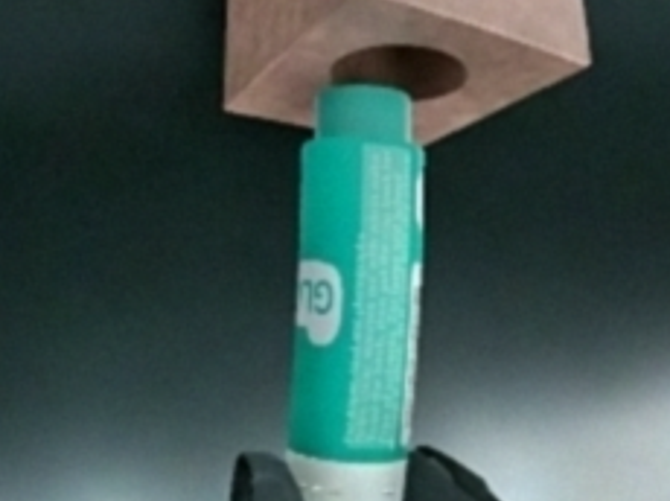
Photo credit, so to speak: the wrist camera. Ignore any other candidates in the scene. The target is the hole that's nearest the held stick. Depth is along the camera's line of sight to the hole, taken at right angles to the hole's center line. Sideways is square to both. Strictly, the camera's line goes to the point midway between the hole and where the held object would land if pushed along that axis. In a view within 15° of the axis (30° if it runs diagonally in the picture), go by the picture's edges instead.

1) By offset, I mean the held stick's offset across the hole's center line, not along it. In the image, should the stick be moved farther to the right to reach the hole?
Yes

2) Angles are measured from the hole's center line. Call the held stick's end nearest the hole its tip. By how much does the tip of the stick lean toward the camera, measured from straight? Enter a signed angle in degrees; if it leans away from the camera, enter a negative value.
8°

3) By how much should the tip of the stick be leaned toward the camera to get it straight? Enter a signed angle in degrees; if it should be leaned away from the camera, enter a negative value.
-8°

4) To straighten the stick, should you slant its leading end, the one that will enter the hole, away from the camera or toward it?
away

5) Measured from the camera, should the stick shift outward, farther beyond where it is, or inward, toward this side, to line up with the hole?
Inward

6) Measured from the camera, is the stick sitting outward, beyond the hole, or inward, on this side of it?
Outward
